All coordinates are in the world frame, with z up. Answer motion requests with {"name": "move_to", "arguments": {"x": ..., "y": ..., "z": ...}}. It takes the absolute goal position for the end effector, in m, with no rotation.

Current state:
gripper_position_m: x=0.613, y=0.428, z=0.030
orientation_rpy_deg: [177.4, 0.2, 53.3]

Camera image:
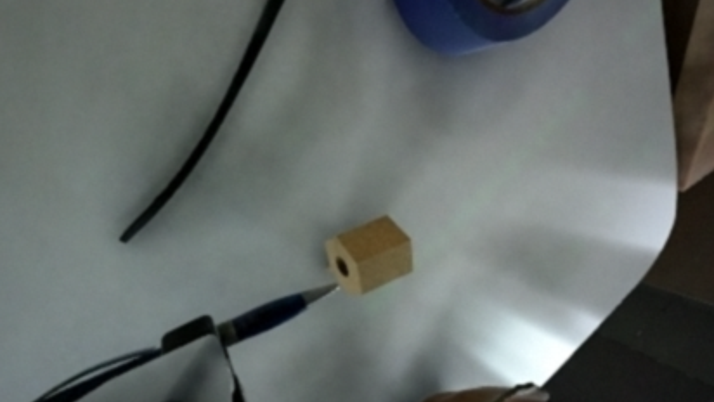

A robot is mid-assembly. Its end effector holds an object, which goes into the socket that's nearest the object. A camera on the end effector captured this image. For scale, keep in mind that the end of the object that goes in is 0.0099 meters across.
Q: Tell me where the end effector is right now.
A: x=0.613, y=0.428, z=0.030
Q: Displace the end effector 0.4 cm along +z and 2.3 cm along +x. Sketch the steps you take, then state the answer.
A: Now at x=0.613, y=0.428, z=0.030
Move by x=0.023, y=0.000, z=0.004
x: 0.613 + 0.023 = 0.636
y: 0.428 + 0.000 = 0.428
z: 0.030 + 0.004 = 0.034
=> {"name": "move_to", "arguments": {"x": 0.636, "y": 0.428, "z": 0.034}}
